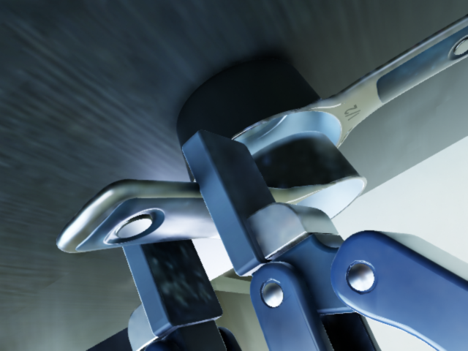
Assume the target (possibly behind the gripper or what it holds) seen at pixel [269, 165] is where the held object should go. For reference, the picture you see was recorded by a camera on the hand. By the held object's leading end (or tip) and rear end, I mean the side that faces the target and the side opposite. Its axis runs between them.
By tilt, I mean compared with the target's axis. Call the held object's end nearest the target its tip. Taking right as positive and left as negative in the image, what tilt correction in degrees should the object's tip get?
3.5°
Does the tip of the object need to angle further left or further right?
Further right
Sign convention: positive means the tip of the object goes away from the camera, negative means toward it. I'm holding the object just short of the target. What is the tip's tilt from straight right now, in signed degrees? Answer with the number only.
-3.7
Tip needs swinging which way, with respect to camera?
Away from the camera.
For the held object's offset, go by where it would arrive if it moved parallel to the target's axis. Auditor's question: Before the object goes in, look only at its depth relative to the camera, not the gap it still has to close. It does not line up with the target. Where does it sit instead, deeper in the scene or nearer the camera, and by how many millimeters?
Nearer the camera, 5.4 mm
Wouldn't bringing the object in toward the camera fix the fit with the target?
No
